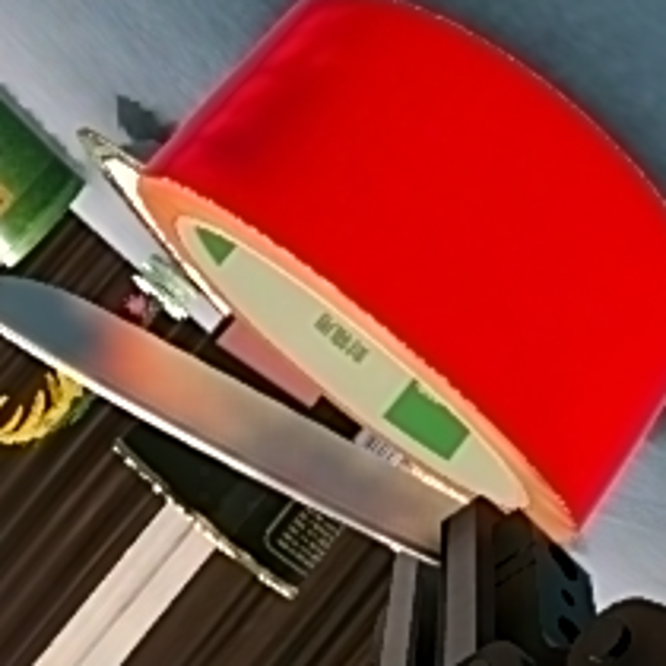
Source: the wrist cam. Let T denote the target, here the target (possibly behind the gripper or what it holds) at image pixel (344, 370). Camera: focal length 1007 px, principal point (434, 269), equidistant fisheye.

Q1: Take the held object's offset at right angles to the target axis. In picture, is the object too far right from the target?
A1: No
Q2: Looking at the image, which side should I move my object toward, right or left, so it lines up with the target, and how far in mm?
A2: Right, 4.5 mm
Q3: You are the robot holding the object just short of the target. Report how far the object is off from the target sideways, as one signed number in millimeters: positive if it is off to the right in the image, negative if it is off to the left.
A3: -4.5 mm
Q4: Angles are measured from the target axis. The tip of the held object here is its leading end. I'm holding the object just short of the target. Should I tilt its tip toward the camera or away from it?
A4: Away from the camera.
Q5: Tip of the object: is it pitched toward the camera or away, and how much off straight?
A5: Toward, 3°
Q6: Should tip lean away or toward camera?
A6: away
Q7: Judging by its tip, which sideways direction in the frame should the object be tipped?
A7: Right
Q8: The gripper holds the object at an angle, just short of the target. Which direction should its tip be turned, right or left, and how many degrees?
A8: Right, 12 degrees
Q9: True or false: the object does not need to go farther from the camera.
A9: True
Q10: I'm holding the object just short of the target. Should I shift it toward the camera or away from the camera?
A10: I should shift it toward the camera.
